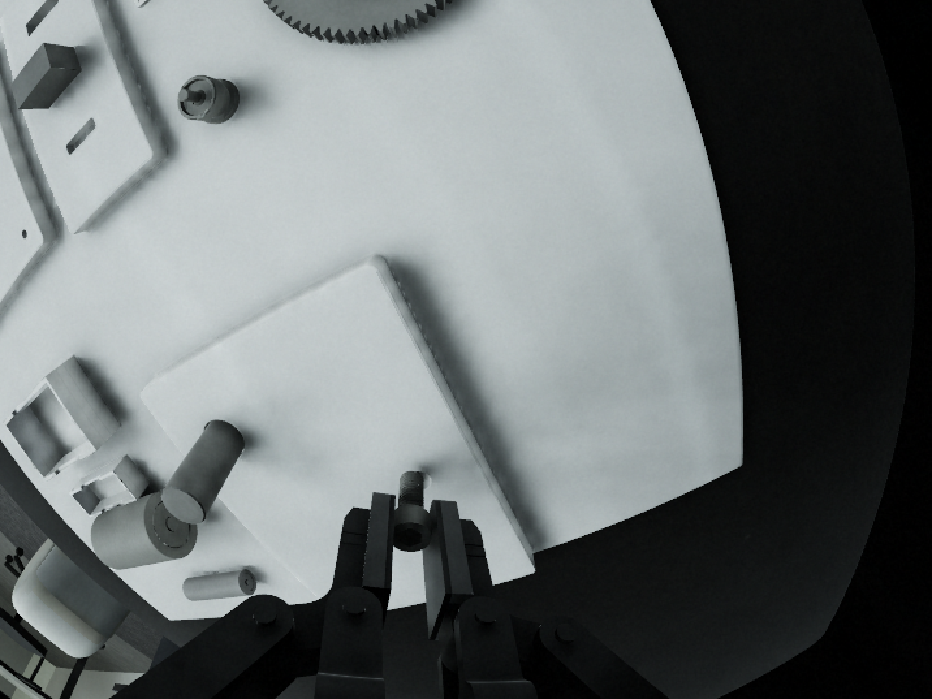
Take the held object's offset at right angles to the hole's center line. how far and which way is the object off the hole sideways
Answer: 2 mm left
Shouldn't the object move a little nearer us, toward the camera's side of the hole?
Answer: No
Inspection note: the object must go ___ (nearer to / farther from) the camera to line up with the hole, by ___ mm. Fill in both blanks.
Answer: Farther from, 5 mm
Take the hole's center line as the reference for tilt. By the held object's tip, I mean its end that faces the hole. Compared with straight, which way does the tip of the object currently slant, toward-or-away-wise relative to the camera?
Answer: Away from the camera
